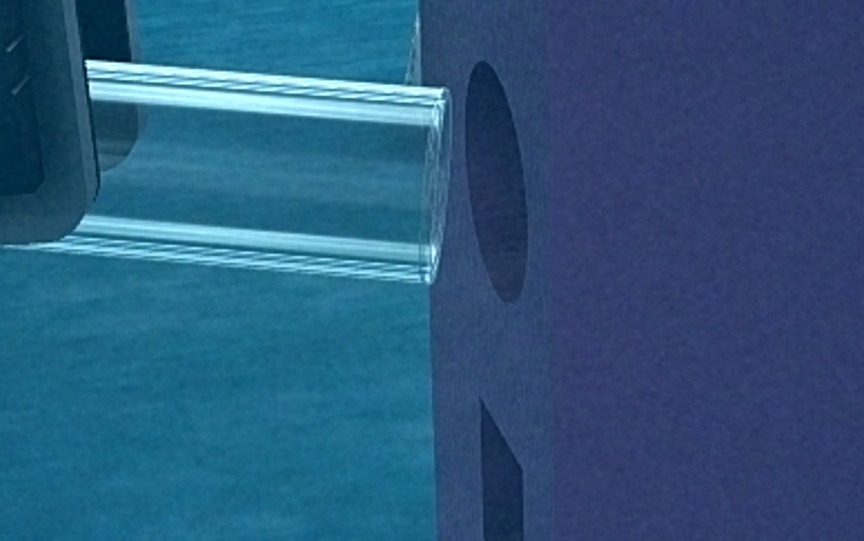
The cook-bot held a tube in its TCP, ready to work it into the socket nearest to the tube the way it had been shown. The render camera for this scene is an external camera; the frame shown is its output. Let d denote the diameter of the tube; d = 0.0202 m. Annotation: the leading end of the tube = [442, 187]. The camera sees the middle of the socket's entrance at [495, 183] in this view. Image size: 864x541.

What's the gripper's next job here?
Swing the tube's back end 12° down in the image and 16° toward the camera, pivoting on its leading end. Then push it straight in.
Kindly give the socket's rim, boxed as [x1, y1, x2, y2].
[464, 61, 527, 304]
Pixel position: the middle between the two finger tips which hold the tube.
[10, 128]
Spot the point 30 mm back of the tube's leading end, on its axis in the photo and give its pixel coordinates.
[151, 163]
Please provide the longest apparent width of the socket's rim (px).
245 px
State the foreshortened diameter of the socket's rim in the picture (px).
56 px
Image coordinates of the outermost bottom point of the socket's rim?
[509, 305]
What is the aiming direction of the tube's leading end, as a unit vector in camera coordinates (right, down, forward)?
[0.99, 0.09, -0.10]
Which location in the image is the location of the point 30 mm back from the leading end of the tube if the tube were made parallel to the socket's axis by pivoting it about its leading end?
[150, 223]
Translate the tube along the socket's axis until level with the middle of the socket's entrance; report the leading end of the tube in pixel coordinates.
[495, 180]
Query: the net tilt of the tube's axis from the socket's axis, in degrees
20°
